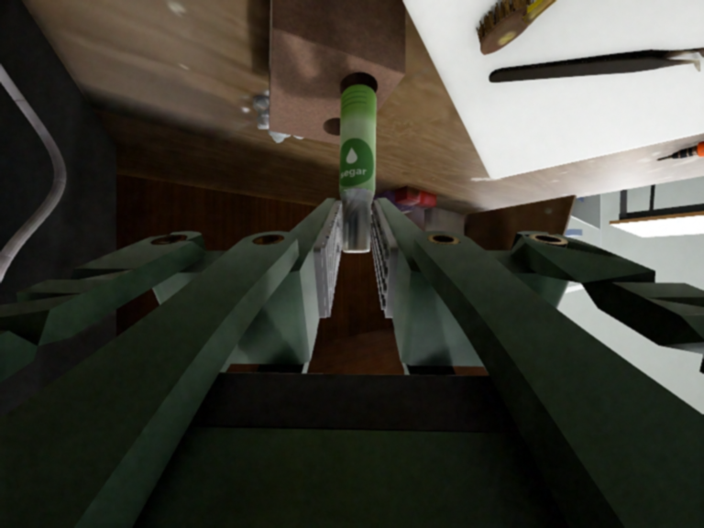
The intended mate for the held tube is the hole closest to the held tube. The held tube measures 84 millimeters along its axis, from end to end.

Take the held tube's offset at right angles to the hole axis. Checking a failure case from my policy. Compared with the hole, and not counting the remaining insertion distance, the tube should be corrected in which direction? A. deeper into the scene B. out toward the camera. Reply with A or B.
A

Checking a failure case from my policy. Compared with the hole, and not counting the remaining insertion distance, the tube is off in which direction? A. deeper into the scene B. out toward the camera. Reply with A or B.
B

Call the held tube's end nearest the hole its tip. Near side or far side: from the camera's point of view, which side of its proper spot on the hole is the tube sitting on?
Near side
